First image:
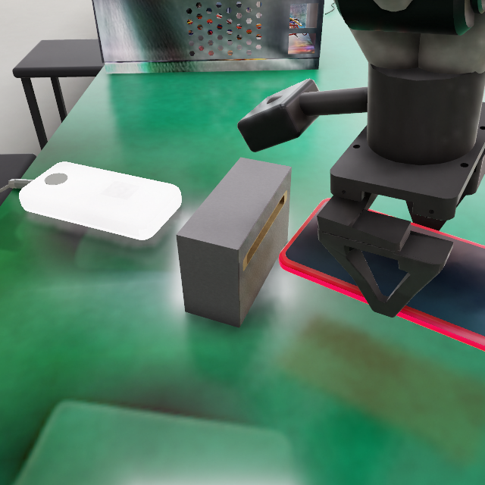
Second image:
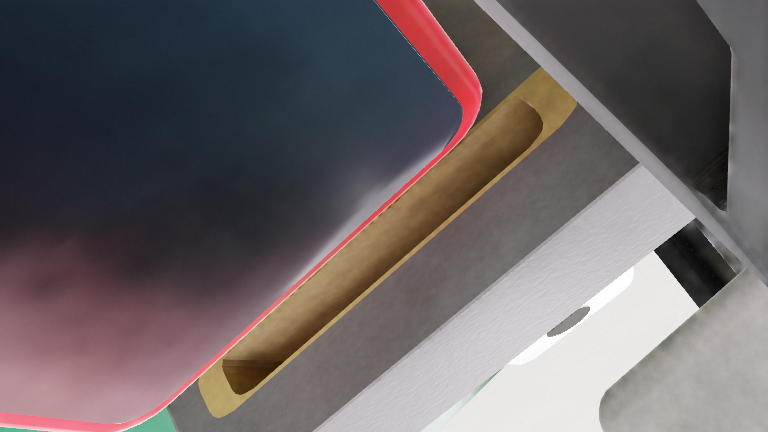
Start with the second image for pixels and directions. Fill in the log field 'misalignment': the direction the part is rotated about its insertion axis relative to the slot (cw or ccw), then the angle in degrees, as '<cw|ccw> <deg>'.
ccw 6

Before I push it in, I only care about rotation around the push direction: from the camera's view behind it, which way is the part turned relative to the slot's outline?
Counterclockwise

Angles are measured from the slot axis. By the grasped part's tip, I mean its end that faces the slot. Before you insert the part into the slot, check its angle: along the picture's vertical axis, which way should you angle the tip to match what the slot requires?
Up

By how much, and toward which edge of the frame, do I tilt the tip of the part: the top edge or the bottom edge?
8° toward the top edge

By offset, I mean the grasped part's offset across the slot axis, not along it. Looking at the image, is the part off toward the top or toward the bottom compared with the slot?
It's off toward the bottom of the image.

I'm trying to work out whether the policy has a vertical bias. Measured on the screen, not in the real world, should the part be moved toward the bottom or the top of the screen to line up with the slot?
Top

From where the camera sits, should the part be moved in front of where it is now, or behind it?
behind

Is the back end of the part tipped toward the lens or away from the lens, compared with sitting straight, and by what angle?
Toward the lens, 7°
